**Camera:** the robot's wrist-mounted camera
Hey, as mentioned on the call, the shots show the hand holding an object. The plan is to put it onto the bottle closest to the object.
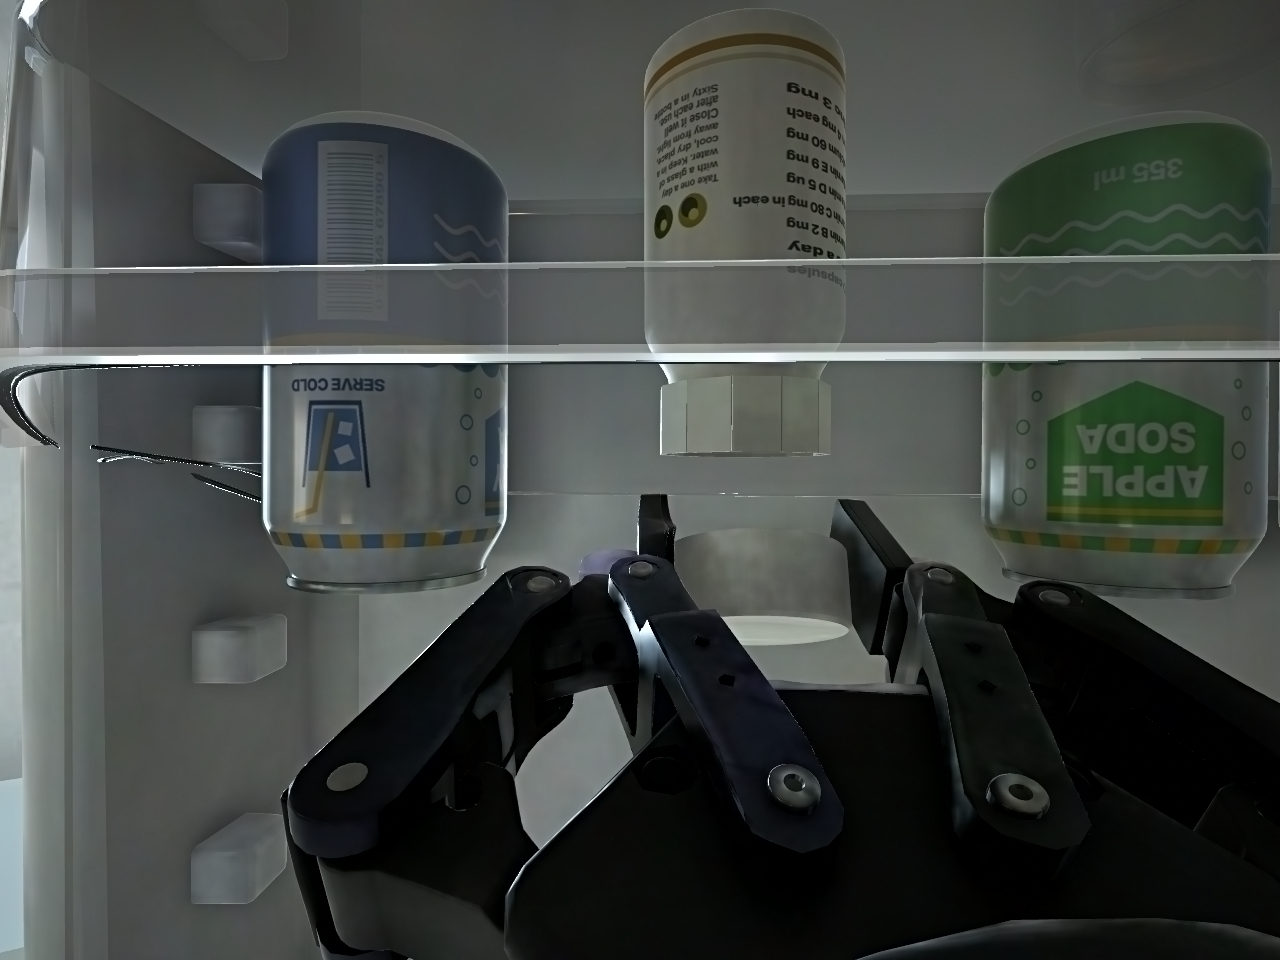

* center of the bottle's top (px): [742, 455]
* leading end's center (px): [751, 555]
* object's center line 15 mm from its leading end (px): [754, 617]
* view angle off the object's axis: 74.4 degrees
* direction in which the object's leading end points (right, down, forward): [0.03, -0.93, 0.37]
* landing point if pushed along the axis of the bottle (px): [752, 456]

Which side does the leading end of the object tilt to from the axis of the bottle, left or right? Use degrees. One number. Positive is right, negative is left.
-2.5

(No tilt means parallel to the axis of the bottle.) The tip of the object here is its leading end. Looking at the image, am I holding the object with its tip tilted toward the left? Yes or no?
Yes

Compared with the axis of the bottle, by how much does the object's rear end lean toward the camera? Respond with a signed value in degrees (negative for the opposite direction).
22.7

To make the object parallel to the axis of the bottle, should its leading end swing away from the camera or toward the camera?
toward
